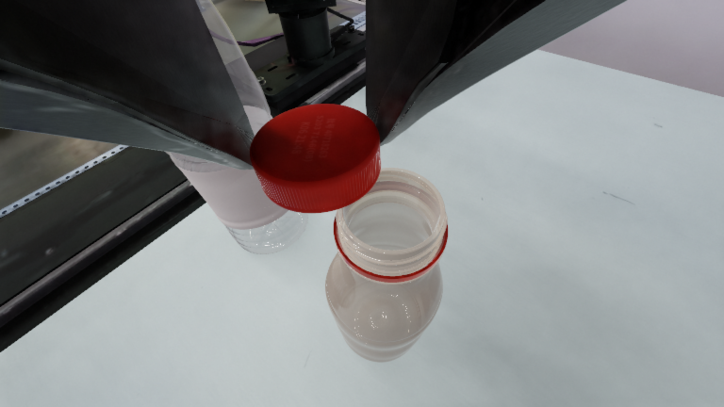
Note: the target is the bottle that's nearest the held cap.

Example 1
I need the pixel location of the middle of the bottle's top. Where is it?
(391, 205)
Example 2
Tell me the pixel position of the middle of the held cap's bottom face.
(320, 166)
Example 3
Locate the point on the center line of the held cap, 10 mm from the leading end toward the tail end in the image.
(315, 142)
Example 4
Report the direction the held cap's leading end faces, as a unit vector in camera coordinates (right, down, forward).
[0.05, 0.64, 0.77]
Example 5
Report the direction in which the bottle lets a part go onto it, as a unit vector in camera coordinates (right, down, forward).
[0.05, 0.59, 0.81]
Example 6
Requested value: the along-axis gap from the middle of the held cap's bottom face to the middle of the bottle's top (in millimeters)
6 mm
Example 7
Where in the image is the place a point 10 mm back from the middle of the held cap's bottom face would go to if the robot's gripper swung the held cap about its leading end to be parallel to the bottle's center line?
(315, 143)
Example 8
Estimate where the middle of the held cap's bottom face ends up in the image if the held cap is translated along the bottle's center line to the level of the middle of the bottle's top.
(323, 178)
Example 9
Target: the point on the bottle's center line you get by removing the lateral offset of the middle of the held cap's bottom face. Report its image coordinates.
(391, 194)
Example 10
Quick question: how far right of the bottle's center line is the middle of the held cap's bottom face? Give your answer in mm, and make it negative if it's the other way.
-22
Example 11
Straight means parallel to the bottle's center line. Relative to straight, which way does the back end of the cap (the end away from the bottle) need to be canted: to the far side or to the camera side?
Camera side
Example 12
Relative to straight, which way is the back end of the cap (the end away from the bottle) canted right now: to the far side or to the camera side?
Far side
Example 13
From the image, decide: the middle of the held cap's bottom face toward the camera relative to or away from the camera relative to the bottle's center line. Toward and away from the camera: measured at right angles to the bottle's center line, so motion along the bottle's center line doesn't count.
away
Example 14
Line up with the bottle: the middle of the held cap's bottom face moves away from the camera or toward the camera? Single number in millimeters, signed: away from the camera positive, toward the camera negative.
-15
